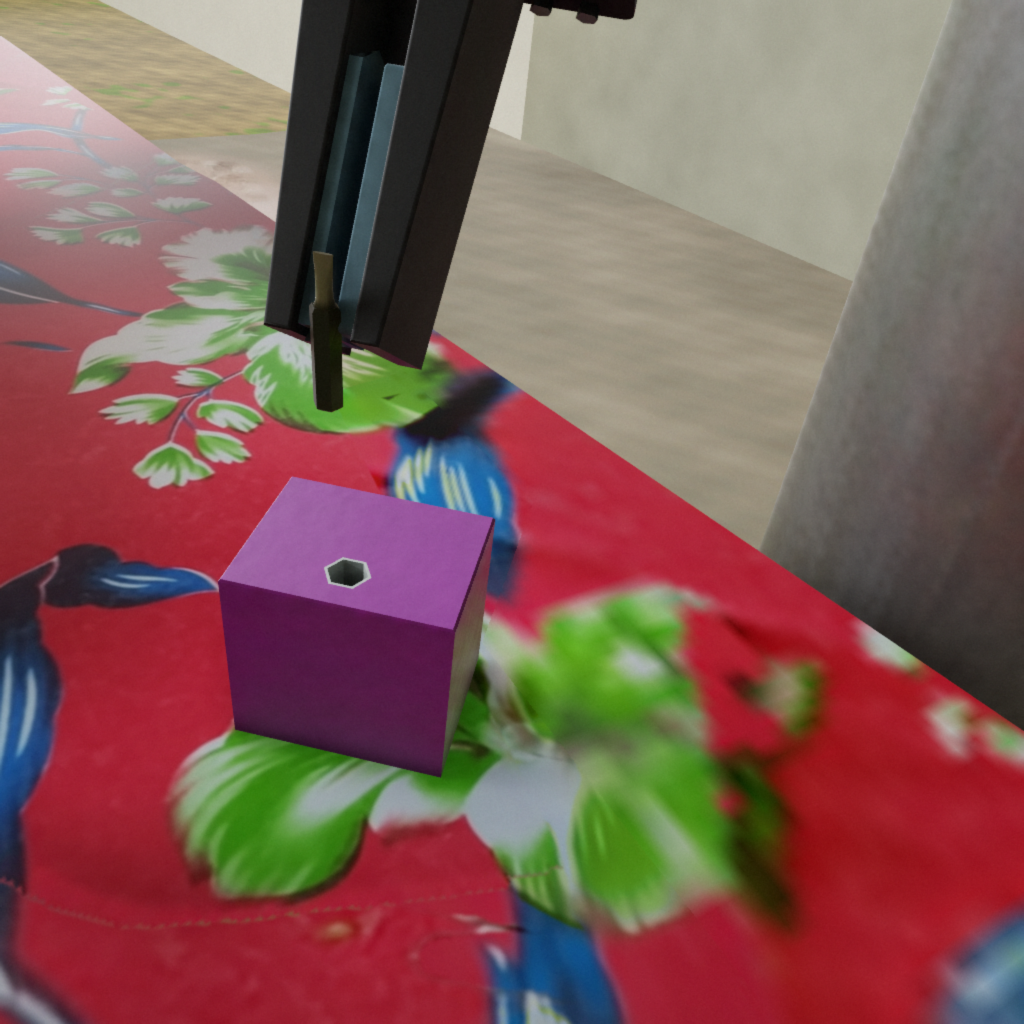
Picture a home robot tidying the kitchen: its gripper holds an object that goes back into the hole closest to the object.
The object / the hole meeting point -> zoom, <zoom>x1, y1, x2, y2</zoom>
<zoom>30, 170, 560, 700</zoom>
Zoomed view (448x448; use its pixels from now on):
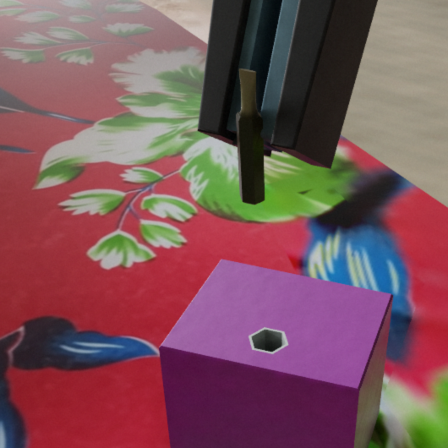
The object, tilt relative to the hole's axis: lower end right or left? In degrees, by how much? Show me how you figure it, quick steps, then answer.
Lower end at [252, 199]
20 mm back along its center line: [248, 98]
If it were straight, that would be at [250, 95]
The difference has a component of 2.1 px left
At about 6.19 px/mm, that's 2.1 / 6.19 = 0.3 mm
Its tail end leans asin(0.3 / 20) = 1° that way, so its lower end points right
=> 1° right
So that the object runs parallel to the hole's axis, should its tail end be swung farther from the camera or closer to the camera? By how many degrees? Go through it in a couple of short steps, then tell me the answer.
If it were straight, the object would be seen about 59° from end-on
It's seen about 55° from end-on
Its tail end leans 59 - 55 = 4° closer to the camera, so its lower end points farther from the camera
=> 4° farther
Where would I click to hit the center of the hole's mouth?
[268, 340]
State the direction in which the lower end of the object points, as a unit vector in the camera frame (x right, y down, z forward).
[-0.10, 0.75, 0.65]
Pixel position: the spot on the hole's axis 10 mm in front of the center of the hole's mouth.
[268, 302]
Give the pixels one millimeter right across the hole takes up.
4.9
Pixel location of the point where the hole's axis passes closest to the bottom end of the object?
[268, 199]
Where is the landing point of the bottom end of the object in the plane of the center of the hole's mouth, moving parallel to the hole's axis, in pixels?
[254, 340]
